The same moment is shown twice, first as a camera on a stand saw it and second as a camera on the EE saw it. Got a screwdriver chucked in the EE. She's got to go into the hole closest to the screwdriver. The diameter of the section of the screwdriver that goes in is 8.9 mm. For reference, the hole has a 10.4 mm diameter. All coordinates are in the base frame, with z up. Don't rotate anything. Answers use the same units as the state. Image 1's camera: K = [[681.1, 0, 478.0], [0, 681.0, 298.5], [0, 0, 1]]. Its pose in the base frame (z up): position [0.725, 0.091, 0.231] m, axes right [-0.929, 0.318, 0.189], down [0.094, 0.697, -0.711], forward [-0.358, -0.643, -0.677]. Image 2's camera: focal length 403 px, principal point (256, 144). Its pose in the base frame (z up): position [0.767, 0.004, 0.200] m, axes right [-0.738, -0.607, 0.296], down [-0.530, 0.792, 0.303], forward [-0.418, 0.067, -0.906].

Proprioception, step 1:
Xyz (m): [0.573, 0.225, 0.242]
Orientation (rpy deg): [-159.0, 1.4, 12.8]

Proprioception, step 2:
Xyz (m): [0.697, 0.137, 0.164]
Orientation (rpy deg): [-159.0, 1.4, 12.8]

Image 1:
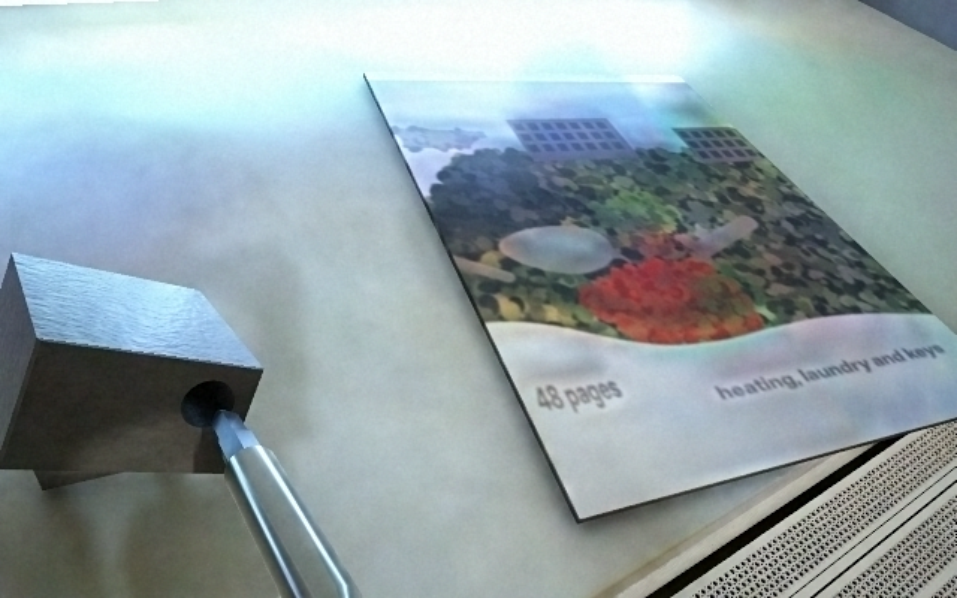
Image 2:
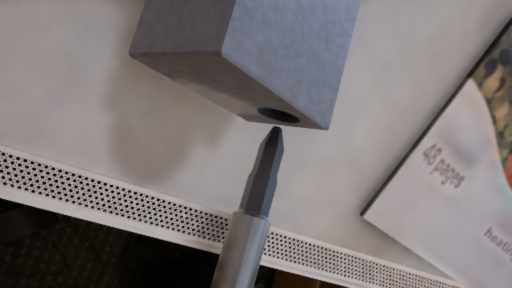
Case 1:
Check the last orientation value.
[-159.0, 1.4, 12.8]

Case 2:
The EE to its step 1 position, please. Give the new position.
[0.573, 0.225, 0.242]

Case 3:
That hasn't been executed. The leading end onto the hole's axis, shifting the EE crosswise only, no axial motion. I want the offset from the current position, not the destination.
[0.001, 0.000, 0.001]
